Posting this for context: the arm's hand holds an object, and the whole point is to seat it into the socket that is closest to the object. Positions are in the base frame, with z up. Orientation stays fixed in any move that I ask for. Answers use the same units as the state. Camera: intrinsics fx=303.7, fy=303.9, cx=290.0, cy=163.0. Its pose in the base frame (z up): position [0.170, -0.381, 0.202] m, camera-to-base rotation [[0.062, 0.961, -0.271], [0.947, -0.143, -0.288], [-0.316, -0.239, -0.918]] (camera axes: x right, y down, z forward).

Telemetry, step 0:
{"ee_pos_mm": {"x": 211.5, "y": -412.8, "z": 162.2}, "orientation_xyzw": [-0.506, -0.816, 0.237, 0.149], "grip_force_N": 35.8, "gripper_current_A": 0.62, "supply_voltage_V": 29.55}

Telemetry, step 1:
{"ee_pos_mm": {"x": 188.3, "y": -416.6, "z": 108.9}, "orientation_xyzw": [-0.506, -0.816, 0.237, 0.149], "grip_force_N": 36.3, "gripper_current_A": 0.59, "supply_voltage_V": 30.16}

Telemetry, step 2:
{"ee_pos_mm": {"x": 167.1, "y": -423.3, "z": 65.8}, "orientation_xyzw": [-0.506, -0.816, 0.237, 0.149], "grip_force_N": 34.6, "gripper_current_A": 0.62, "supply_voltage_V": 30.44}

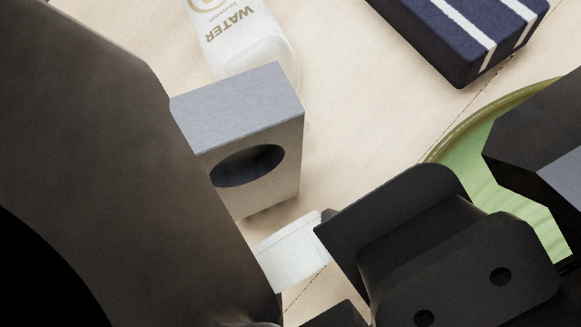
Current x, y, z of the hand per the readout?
{"x": 167.1, "y": -423.3, "z": 65.8}
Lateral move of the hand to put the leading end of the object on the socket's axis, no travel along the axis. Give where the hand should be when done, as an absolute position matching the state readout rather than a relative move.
{"x": 168.4, "y": -426.5, "z": 66.3}
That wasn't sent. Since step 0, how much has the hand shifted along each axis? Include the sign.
{"x": -44.4, "y": -10.5, "z": -96.4}
